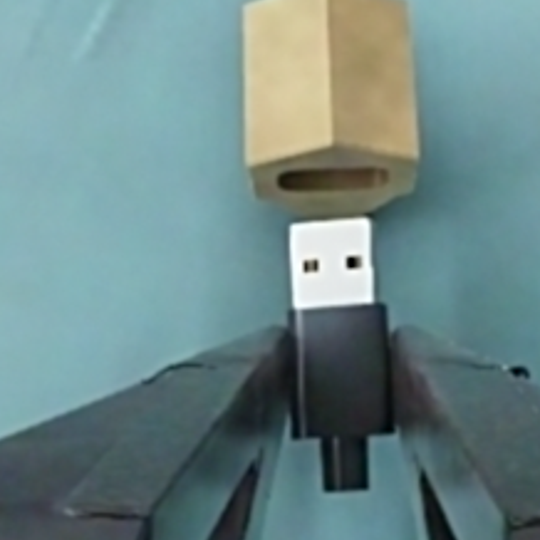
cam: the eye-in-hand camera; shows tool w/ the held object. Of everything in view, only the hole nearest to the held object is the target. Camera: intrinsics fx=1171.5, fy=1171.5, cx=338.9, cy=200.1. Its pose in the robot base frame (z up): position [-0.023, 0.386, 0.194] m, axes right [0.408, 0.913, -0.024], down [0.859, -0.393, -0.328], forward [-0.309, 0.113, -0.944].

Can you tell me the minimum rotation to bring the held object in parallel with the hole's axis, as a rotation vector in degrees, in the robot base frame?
[-2, -5, 0]
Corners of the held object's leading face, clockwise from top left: (288, 225), (372, 218), (377, 225), (295, 232)
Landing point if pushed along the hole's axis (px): (330, 161)

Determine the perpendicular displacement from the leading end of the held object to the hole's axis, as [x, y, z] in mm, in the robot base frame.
[0.0, 0.1, -8.1]
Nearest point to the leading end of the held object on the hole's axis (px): (335, 242)

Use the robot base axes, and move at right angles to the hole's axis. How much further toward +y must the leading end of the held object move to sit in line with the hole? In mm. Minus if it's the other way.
0

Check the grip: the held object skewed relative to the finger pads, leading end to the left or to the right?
Left

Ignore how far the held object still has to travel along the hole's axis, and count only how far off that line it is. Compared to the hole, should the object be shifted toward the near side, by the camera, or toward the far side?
Toward the far side, 8 mm.

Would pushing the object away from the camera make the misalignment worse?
No
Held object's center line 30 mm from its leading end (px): (343, 439)

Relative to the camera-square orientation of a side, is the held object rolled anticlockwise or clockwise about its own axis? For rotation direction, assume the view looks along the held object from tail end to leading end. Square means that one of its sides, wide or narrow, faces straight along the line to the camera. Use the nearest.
Anticlockwise
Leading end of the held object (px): (333, 225)

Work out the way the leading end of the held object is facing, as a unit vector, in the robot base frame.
[-0.93, 0.36, 0.09]
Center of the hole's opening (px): (333, 180)

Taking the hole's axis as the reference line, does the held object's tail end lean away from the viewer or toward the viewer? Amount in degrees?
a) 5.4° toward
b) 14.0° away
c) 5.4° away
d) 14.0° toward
c

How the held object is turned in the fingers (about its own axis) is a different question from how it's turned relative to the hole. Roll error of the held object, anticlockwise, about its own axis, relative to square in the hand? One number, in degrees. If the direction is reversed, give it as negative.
+9.2
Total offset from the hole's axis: 8 mm
